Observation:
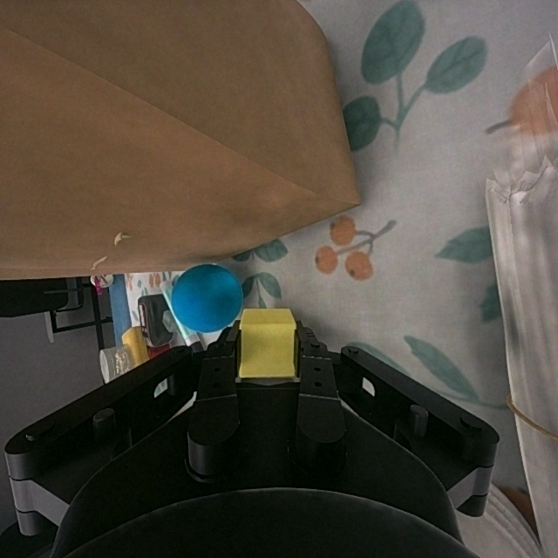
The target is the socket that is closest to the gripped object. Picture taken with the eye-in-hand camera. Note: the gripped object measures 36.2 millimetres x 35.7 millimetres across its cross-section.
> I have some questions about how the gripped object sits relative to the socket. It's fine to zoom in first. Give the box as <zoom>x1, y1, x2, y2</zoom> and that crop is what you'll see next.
<zoom>160, 260, 350, 450</zoom>
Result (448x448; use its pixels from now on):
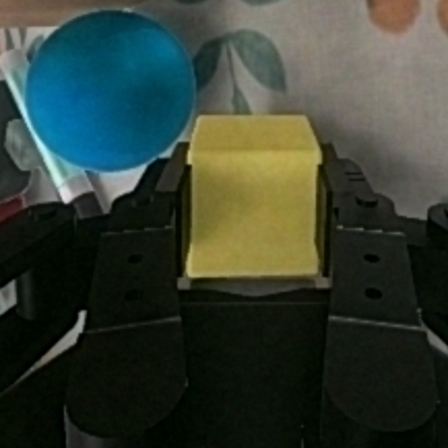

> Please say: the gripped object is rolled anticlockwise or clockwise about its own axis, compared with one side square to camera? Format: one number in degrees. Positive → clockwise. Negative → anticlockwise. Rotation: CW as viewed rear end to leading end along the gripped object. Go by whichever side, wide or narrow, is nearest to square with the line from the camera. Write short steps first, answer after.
Across its leading end, its midline runs from [192, 244] to [310, 242]
Square to the camera, that would run from [192, 243] to [310, 243]
So it's rolled about 2° anticlockwise
So: -2

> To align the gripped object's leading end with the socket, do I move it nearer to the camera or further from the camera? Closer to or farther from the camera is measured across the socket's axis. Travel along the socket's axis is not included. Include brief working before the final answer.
Leading end at [251, 243], socket at [252, 319]
Gap along the axis ≈ 13.0 mm
Pushed straight in, it lands at [251, 282]
Its miss has a component of 37.5 px further from the camera
Scale that way ≈ 2.21 px/mm
Offset = 37.5 / 2.21 = 17.0 mm
So: nearer

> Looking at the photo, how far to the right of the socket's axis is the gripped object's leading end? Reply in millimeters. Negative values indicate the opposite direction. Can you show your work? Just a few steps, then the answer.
Leading end at [251, 243], socket at [252, 319]
Gap along the axis ≈ 13.0 mm
Pushed straight in, it lands at [251, 282]
Its miss has a component of 2.0 px to the left
Scale that way ≈ 3.4 px/mm
Offset = 2.0 / 3.4 = 0.6 mm
So: -0.6
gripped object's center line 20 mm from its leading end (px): [253, 181]
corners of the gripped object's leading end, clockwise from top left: [197, 216], [303, 215], [319, 276], [186, 280]
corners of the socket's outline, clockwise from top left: [191, 278], [314, 278], [331, 374], [169, 375]
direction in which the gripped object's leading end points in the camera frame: [-0.02, 0.99, 0.14]
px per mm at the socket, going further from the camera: 2.5
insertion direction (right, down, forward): [-0.03, 0.99, 0.14]
